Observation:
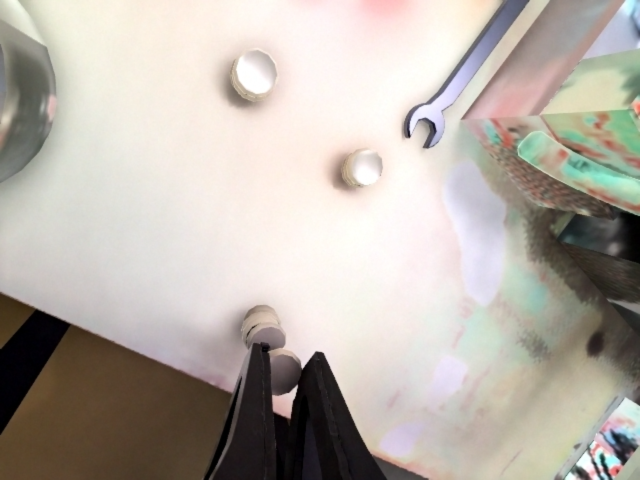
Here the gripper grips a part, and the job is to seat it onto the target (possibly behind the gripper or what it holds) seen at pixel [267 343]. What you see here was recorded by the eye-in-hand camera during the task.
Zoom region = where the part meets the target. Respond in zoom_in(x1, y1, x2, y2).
zoom_in(230, 310, 340, 420)
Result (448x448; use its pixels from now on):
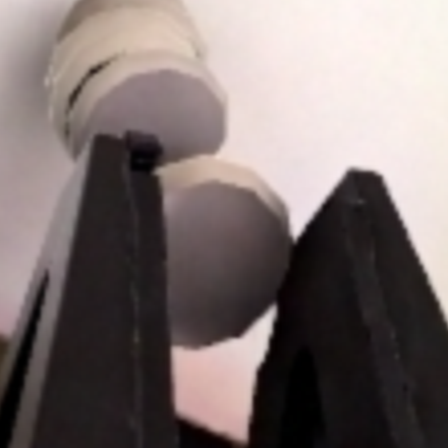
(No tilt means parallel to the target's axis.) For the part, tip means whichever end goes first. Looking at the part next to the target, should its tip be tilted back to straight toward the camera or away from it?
Its tip should be tilted back toward the camera.
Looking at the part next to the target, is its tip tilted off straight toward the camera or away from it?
Its tip is tilted off away from the camera.
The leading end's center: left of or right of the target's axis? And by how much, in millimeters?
0 mm
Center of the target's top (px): (153, 135)
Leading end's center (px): (196, 243)
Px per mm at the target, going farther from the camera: 8.7
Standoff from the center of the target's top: 18 mm
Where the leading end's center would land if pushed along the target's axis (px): (155, 134)
